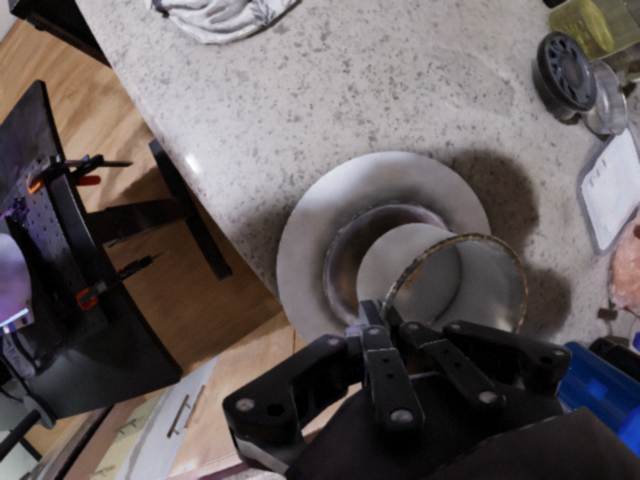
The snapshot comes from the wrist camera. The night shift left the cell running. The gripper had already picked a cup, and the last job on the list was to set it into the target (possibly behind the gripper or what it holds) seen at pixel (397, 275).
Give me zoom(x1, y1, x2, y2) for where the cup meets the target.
zoom(230, 120, 520, 410)
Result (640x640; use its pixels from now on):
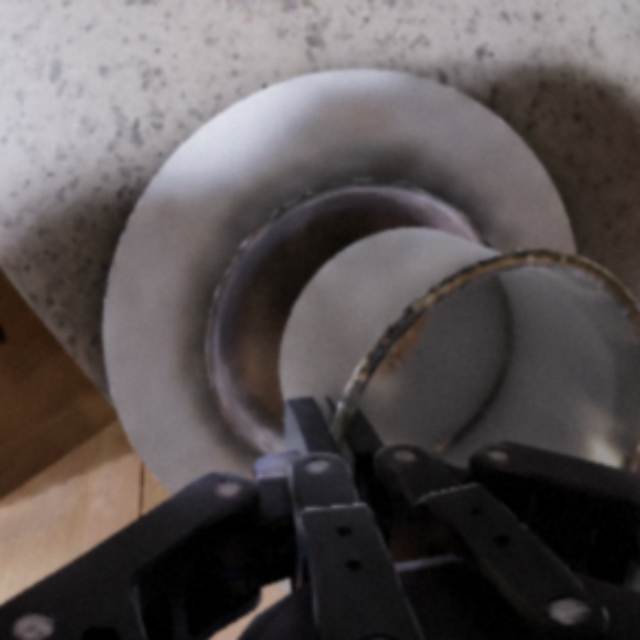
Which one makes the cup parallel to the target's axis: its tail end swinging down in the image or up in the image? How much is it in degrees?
0°
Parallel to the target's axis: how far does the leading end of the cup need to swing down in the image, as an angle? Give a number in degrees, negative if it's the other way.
0
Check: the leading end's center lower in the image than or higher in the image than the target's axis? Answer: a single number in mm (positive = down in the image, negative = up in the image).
-5.6
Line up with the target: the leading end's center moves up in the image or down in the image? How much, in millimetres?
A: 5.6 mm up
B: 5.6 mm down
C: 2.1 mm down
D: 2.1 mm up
B
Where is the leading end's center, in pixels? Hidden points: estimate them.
(402, 354)
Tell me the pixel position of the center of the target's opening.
(369, 343)
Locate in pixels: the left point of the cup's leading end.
(279, 359)
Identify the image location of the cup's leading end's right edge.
(508, 347)
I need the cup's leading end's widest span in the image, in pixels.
250 px
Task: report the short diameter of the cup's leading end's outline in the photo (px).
216 px
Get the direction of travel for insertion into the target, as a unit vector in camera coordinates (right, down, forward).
[-0.06, -0.18, 0.98]
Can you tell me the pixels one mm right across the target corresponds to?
2.3
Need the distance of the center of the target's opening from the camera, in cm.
26.4 cm
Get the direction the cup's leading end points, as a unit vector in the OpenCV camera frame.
[-0.07, -0.18, 0.98]
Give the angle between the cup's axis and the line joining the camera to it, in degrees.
29°
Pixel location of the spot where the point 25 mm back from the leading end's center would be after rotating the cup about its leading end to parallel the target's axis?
(428, 377)
